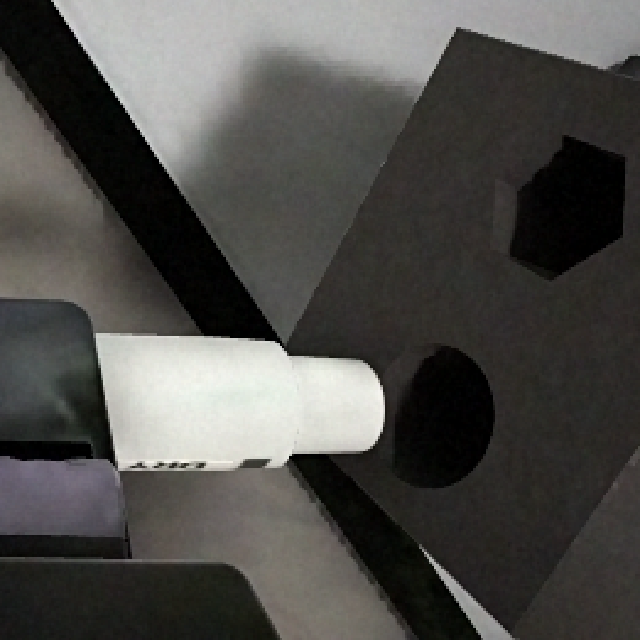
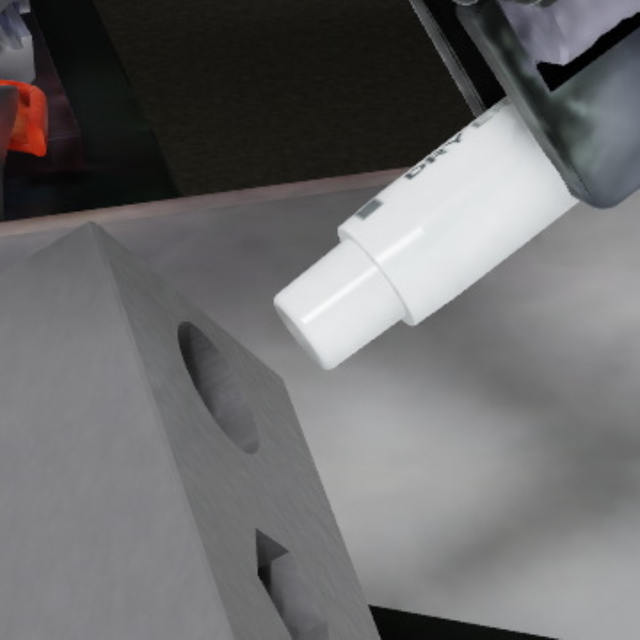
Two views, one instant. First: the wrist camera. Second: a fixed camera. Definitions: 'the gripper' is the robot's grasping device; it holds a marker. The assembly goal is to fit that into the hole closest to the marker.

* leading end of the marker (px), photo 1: (363, 405)
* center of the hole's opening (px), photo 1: (428, 415)
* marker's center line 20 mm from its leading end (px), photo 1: (231, 403)
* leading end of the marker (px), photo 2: (298, 336)
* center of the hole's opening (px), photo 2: (218, 387)
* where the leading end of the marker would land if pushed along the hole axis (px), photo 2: (215, 382)
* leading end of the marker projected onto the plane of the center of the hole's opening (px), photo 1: (428, 420)
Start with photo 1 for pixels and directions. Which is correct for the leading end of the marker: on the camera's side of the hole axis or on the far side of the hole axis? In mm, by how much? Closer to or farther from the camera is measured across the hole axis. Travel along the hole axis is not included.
0 mm
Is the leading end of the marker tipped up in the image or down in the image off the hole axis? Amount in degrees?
11 degrees up
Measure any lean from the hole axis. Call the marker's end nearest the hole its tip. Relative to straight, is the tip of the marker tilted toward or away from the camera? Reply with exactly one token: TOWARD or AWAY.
TOWARD
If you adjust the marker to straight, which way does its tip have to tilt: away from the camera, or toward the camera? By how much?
Away from the camera, 17 degrees
